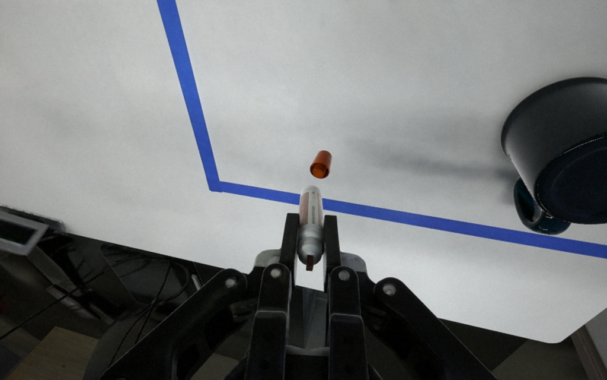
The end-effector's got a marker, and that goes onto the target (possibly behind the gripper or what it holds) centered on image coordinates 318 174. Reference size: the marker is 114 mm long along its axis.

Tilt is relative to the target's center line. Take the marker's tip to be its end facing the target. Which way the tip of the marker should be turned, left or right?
It should be turned to the right.
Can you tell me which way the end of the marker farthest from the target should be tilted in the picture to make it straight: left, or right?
Left
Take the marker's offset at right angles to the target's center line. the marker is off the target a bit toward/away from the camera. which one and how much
away, 3 mm
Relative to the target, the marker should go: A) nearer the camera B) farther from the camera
A
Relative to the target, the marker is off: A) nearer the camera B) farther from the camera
B
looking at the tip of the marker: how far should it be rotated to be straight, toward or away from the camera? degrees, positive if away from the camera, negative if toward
-27°
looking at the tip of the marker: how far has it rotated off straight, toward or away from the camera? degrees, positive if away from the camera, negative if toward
+27°
